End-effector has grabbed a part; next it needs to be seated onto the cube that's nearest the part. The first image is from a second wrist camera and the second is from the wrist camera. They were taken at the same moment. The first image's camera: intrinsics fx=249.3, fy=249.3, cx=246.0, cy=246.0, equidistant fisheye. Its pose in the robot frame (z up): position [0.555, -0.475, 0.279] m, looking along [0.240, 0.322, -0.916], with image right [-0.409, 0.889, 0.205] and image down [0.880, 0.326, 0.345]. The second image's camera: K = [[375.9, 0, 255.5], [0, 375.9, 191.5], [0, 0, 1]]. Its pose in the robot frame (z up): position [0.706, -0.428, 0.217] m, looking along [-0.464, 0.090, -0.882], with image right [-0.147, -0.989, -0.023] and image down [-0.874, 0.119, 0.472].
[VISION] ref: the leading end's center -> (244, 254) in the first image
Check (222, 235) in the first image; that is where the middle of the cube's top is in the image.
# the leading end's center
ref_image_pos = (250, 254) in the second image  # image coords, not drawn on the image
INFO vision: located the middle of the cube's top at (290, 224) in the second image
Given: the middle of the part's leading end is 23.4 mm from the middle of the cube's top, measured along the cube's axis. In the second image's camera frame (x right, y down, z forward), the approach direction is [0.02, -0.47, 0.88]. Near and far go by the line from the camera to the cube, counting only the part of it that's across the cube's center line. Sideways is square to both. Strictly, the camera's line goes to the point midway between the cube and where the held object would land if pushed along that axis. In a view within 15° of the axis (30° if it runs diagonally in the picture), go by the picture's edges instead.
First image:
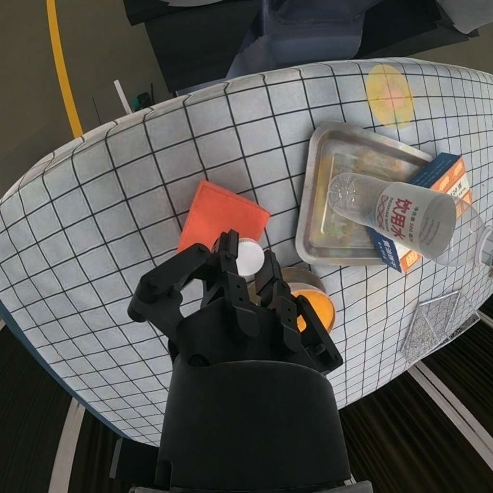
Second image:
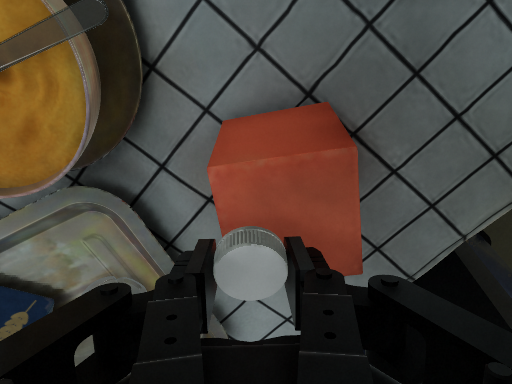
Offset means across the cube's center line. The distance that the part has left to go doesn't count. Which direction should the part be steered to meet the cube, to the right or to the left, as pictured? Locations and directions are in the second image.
It should be steered to the right.
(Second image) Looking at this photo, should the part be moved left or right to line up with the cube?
It should be moved right.
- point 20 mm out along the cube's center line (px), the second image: (293, 250)
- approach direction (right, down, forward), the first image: [-0.21, -0.34, 0.92]
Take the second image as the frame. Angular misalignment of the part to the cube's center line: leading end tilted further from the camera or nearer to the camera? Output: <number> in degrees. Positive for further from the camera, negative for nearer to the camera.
-0.4
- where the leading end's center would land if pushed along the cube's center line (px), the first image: (239, 244)
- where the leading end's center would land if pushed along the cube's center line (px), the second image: (252, 224)
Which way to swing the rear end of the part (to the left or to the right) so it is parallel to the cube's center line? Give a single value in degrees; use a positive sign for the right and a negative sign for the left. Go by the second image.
-3.1
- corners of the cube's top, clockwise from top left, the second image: (205, 165), (360, 145), (363, 275), (233, 288)
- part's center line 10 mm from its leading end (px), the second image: (250, 270)
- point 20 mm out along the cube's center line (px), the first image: (225, 243)
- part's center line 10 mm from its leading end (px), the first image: (246, 258)
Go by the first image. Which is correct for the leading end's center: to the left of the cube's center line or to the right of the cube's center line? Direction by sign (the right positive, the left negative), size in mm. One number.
10.2
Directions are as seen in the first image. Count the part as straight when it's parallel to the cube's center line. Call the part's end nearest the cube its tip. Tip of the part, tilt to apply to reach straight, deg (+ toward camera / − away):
2.7°
